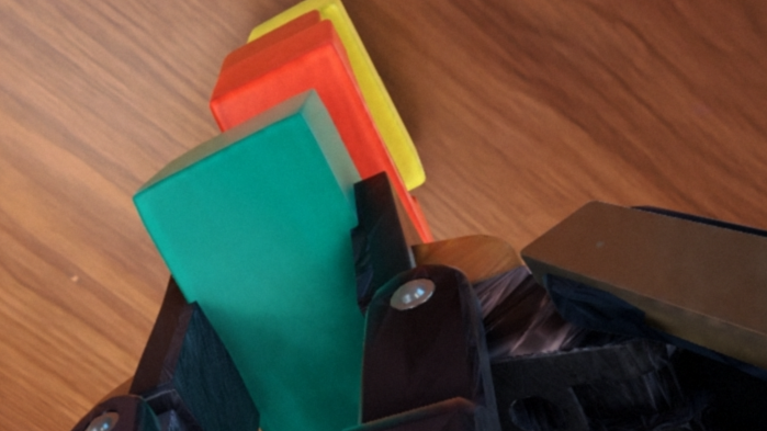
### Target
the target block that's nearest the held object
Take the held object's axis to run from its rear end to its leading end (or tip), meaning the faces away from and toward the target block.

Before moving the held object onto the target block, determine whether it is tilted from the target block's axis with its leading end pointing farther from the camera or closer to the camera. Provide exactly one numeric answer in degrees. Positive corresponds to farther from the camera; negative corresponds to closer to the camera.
8.1
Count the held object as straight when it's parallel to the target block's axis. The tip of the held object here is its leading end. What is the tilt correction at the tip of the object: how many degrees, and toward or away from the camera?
8.1° toward the camera
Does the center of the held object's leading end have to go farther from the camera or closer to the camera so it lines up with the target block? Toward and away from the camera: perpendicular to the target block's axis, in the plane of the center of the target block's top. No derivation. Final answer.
Closer
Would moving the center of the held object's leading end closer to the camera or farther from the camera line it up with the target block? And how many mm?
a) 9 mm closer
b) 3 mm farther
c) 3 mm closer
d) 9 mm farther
c
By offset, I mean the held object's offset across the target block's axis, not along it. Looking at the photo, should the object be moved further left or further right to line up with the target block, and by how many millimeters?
Further right, 3 mm
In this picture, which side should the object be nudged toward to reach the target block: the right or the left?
It should be nudged toward the right.
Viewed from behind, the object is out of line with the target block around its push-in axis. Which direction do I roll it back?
Clockwise
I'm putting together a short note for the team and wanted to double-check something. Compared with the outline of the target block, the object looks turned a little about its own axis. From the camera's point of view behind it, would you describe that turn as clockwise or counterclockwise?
Counterclockwise
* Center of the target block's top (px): x=329, y=196
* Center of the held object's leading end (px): x=318, y=263
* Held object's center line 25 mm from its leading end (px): x=309, y=320
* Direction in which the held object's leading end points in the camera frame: [0.14, -0.24, 0.96]
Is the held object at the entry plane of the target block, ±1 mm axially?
No
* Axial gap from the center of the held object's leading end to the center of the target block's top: 24 mm
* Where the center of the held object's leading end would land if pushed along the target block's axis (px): x=317, y=209
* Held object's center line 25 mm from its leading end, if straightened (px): x=320, y=340
